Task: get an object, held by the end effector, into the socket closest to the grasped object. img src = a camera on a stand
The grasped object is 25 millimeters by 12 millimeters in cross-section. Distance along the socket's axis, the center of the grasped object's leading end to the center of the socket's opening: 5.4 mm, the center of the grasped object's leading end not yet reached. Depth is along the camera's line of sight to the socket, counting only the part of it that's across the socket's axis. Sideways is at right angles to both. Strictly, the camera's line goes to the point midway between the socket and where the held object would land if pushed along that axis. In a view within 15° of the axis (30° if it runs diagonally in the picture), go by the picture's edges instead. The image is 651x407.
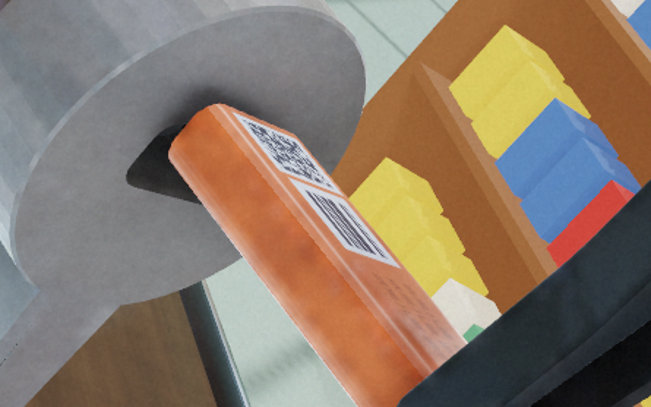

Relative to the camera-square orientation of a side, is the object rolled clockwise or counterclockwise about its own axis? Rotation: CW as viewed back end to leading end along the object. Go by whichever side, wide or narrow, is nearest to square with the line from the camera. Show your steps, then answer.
Across its leading end, its midline runs from (208, 175) to (257, 117)
Square to the camera, that would run from (202, 170) to (263, 121)
So it's rolled about 18° counterclockwise
Answer: counterclockwise
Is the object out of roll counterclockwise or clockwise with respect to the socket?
clockwise
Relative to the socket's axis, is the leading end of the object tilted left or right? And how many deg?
left, 2°
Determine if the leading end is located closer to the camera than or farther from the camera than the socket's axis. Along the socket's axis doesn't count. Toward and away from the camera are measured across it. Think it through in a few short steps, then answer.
Leading end at (233, 146), socket at (196, 166)
Gap along the axis ≈ 5.4 mm
Pushed straight in, it lands at (215, 122)
Its miss has a component of 24.7 px closer to the camera
Scale that way ≈ 3.59 px/mm
Offset = 24.7 / 3.59 = 6.9 mm
Answer: closer
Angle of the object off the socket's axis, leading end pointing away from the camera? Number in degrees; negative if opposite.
2
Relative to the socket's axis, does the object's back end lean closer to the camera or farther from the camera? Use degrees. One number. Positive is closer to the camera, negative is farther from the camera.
2
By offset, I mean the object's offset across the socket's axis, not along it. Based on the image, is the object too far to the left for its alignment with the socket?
No
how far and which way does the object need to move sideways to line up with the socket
6.4 mm left
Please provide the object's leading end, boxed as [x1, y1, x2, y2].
[166, 101, 295, 187]
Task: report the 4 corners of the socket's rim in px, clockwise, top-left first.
(170, 119), (272, 151), (221, 210), (116, 182)
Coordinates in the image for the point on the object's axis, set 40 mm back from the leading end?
(378, 328)
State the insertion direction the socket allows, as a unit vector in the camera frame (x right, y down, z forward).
[-0.51, -0.68, 0.53]
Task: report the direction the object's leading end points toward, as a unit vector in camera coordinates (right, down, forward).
[-0.52, -0.64, 0.57]
